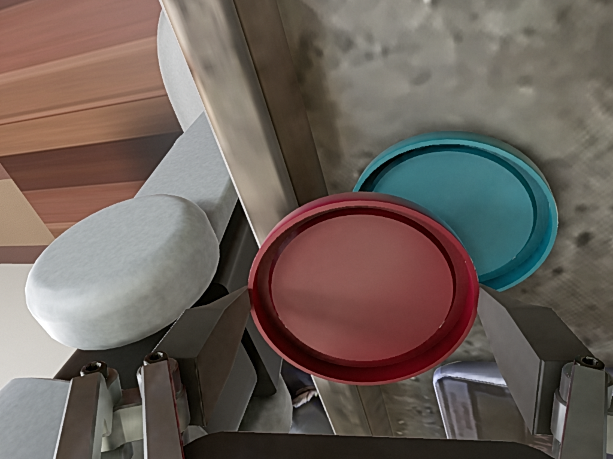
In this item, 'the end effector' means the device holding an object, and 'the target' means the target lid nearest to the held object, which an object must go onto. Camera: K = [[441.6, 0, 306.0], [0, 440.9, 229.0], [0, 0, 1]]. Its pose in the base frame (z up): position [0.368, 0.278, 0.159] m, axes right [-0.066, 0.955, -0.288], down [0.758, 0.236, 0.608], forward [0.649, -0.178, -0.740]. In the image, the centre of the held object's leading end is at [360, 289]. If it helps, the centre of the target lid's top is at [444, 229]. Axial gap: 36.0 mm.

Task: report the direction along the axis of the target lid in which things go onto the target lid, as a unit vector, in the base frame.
[0.00, 0.00, -1.00]
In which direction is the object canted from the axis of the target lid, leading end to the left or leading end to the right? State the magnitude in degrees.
10.7° left
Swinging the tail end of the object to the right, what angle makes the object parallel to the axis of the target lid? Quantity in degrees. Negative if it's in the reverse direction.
-10.7
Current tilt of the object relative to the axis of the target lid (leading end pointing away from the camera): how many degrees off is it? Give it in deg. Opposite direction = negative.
10.9
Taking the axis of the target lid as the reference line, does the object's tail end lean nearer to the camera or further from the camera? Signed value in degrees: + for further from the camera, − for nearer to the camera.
-10.9
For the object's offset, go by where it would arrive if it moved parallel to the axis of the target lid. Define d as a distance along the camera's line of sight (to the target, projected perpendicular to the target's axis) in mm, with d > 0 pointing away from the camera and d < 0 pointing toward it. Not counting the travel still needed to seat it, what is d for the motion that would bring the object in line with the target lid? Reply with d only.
-7.0
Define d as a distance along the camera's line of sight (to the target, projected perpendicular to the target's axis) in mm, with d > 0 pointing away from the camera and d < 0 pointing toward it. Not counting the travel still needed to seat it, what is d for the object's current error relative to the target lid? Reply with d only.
7.0
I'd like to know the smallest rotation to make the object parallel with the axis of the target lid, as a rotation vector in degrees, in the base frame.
[10, 12, 0]
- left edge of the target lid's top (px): [346, 212]
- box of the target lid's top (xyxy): [347, 138, 559, 299]
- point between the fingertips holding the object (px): [360, 285]
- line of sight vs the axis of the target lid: 37.6°
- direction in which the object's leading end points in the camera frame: [0.10, -0.48, 0.87]
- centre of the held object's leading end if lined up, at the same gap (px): [438, 292]
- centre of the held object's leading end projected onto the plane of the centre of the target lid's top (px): [376, 230]
